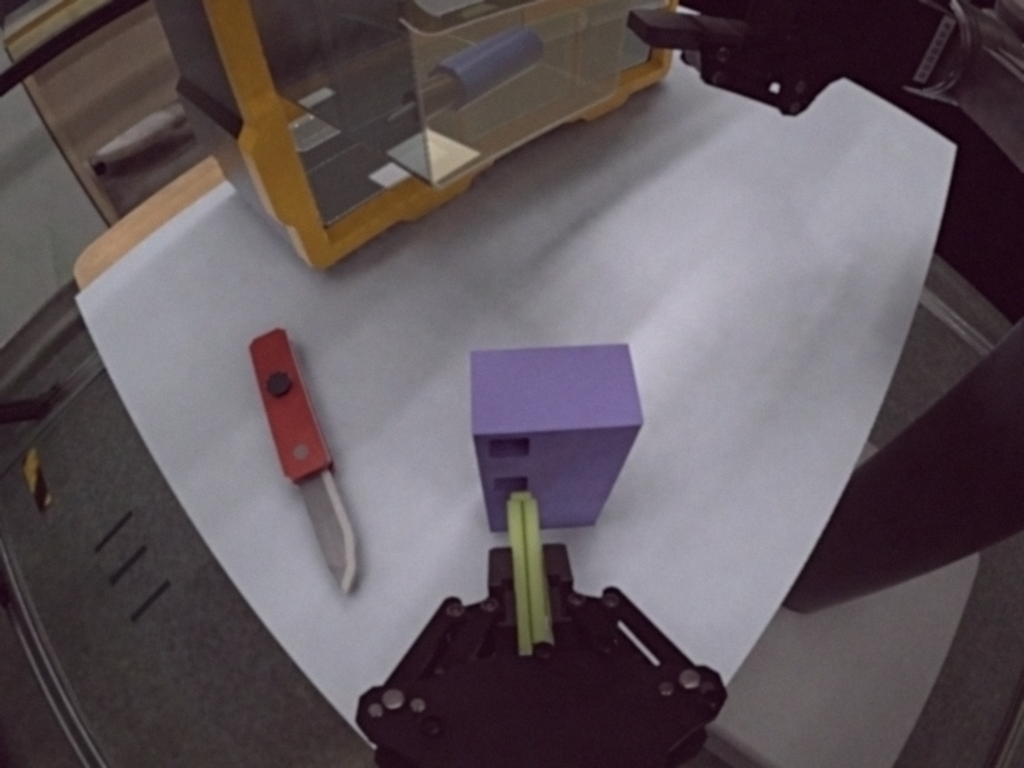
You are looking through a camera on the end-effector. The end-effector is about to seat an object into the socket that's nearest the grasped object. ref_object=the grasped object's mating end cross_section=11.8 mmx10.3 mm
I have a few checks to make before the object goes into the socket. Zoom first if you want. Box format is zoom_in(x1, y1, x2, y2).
zoom_in(440, 430, 640, 630)
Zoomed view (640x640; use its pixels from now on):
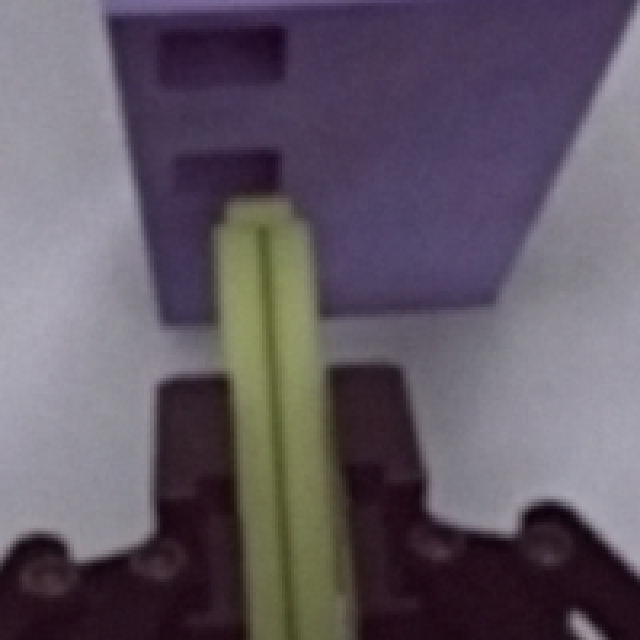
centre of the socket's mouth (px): (225, 173)
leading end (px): (258, 210)
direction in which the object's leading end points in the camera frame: [-0.06, -0.87, 0.50]
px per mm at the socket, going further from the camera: 3.1
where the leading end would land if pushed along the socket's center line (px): (256, 191)
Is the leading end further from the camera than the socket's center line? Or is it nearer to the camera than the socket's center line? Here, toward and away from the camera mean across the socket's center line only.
further
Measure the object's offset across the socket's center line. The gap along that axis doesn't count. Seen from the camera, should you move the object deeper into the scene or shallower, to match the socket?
Shallower
